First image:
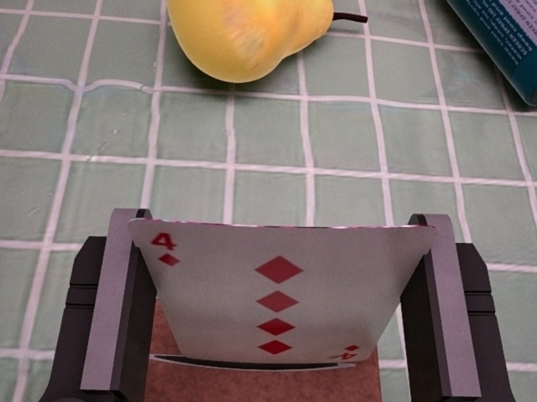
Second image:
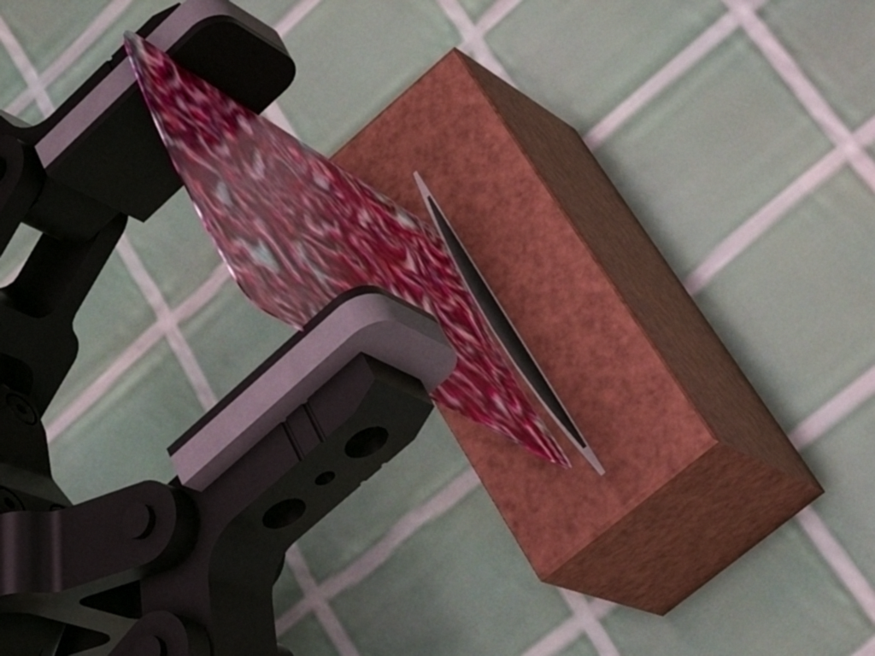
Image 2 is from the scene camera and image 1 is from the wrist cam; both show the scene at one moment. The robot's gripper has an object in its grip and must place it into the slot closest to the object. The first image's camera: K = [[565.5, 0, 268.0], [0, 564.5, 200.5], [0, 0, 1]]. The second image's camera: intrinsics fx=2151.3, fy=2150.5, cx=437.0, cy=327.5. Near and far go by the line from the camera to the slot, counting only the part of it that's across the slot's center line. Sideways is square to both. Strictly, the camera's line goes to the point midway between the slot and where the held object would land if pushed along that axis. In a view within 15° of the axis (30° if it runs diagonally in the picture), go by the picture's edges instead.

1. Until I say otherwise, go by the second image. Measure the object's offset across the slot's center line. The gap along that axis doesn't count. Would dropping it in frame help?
No
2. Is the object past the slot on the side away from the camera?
No
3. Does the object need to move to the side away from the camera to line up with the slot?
Yes
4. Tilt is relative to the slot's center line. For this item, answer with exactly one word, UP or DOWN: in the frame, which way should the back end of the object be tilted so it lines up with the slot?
DOWN
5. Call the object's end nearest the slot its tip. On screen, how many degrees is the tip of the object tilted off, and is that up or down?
3°, down
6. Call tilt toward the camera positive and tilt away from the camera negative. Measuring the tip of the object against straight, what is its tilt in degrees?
+5°
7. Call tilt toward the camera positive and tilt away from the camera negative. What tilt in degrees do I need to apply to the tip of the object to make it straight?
-5°
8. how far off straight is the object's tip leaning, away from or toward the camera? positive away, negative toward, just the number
-5°
